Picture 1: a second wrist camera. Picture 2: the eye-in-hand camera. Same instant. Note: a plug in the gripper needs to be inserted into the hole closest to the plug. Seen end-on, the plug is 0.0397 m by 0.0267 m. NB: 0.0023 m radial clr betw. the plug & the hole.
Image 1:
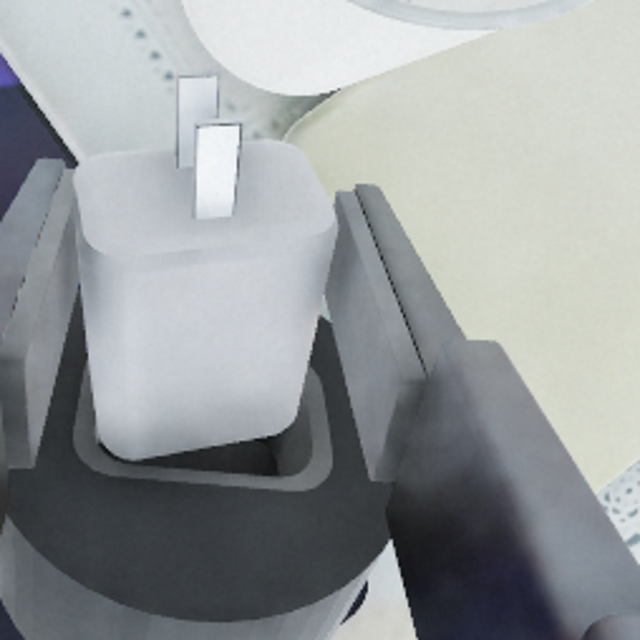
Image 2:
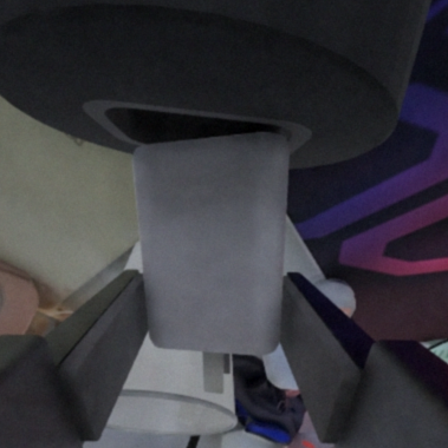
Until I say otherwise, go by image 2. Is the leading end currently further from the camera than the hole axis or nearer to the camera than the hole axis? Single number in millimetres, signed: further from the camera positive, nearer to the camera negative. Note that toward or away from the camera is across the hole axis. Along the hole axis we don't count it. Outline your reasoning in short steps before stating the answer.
Image 2: leading end at (213, 151), hole at (201, 137)
Image 1: leading end at (193, 398), hole at (206, 408)
Let g be the gap along the axis, d the offset away from image 2's camera, and s the offset to the right in image 2
s ≈ 3.3 mm
In image 2 it looks 2.9 mm out along the axis: 0.97 g + 0.23 d = 2.9
In image 1 it looks 1.2 mm out along the axis: 0.65 g + 0.75 d - 0.1 s = 1.2
Solving: g = 3.2 mm, d = -0.7 mm
Answer: -0.7

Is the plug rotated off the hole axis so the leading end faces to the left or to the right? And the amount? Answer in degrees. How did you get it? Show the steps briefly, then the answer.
Leading end at (213, 151)
50 mm back along its center line: (216, 326)
If it were straight, that would be at (200, 321)
The difference has a component of 16.0 px to the right
At about 3.02 px/mm, that's 16.0 / 3.02 = 5.3 mm
Its tail end leans asin(5.3 / 50) = 6° that way, so its leading end points to the left
Answer: Left, 6 deg

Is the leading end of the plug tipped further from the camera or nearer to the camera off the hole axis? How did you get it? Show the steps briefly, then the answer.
If it were straight, the plug would be seen about 79° from end-on
It's seen about 74° from end-on
Its tail end leans 79 - 74 = 5° nearer to the camera, so its leading end points further from the camera
Answer: Further

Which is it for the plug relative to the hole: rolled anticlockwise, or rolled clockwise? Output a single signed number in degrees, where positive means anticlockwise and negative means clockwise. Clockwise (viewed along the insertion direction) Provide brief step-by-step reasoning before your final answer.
Across its leading end, its midline runs from (148, 157) to (286, 144)
Matched to the hole, that would run from (142, 152) to (283, 150)
So it's rolled about 13° anticlockwise
Answer: 13

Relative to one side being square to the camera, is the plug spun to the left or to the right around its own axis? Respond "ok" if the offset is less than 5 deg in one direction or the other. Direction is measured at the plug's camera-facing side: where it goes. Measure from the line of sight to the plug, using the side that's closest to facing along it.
Left

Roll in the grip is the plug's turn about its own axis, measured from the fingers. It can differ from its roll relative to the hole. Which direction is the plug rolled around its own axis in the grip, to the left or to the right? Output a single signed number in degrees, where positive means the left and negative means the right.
13
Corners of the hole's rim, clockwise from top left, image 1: (108, 343), (302, 364), (317, 480), (90, 461)
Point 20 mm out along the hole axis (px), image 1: (222, 341)
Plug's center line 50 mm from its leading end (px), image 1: (202, 209)
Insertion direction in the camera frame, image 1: [-0.19, 0.75, 0.64]
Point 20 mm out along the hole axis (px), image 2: (197, 216)
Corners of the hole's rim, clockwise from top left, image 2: (91, 103), (302, 127), (271, 158), (134, 143)
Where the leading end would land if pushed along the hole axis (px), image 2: (214, 138)
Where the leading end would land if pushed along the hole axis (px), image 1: (190, 408)

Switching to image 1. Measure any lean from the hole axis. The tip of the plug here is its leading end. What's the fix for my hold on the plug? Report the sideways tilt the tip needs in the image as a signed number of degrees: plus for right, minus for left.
-5°

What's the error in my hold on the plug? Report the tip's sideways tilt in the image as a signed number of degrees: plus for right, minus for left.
5°
